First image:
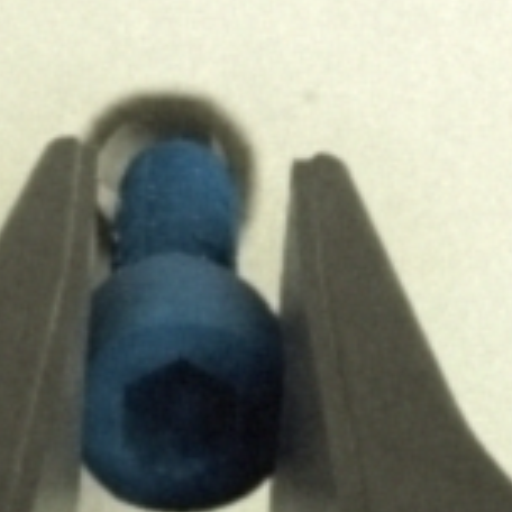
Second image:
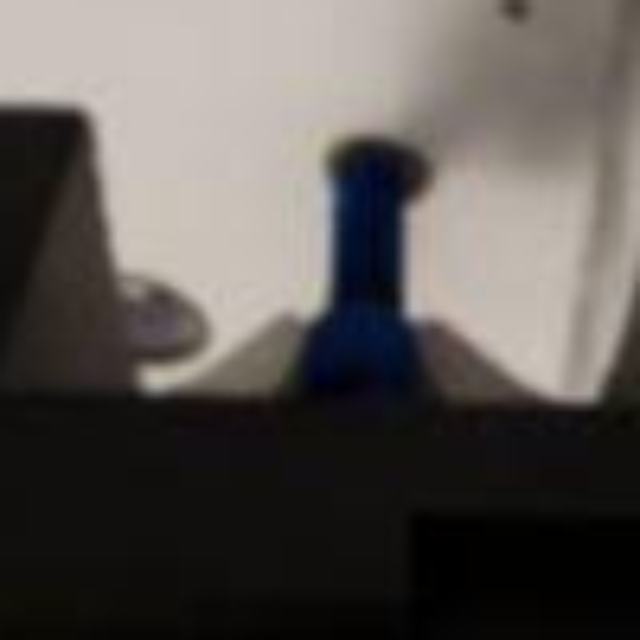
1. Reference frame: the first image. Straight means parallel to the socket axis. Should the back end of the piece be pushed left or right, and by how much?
Right, 9°

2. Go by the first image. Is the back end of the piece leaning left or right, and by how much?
Left, 9°

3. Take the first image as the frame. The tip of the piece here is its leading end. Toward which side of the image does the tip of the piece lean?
Right

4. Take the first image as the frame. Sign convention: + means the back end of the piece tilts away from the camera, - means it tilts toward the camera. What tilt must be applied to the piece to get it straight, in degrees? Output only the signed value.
-6

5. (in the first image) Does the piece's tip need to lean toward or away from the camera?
It needs to lean away from the camera.
